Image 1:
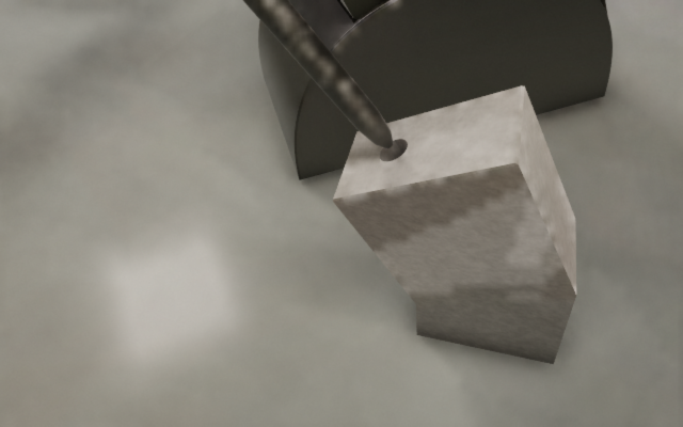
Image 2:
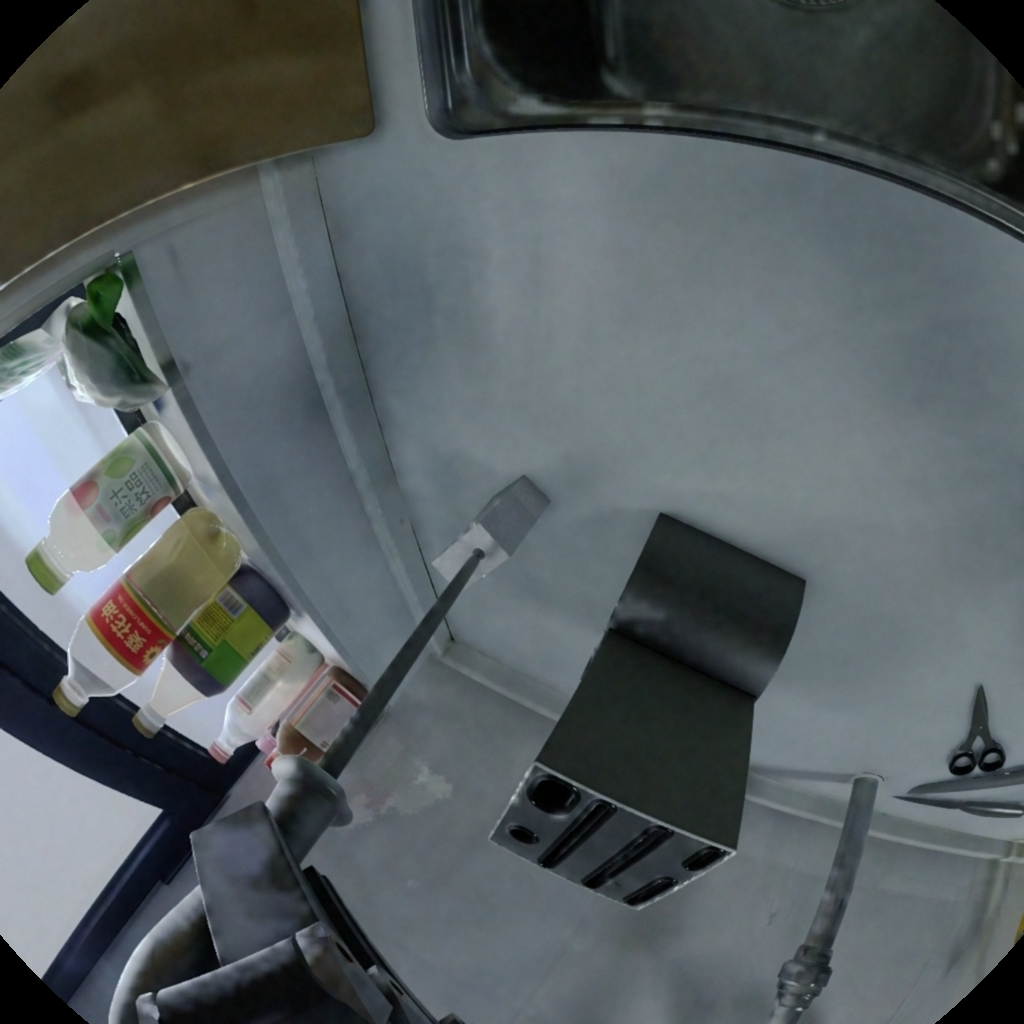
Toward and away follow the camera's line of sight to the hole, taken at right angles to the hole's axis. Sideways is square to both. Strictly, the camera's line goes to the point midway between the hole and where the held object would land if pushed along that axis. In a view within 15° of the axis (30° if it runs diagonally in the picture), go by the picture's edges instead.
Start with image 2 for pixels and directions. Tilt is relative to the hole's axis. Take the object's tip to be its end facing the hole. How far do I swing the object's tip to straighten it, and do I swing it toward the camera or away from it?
9°, toward the camera

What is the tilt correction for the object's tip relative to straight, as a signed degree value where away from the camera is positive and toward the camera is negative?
-9°

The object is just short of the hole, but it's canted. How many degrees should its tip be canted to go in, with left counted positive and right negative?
-3°

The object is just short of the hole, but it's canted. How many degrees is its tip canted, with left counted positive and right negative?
+3°

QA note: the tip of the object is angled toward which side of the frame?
Left
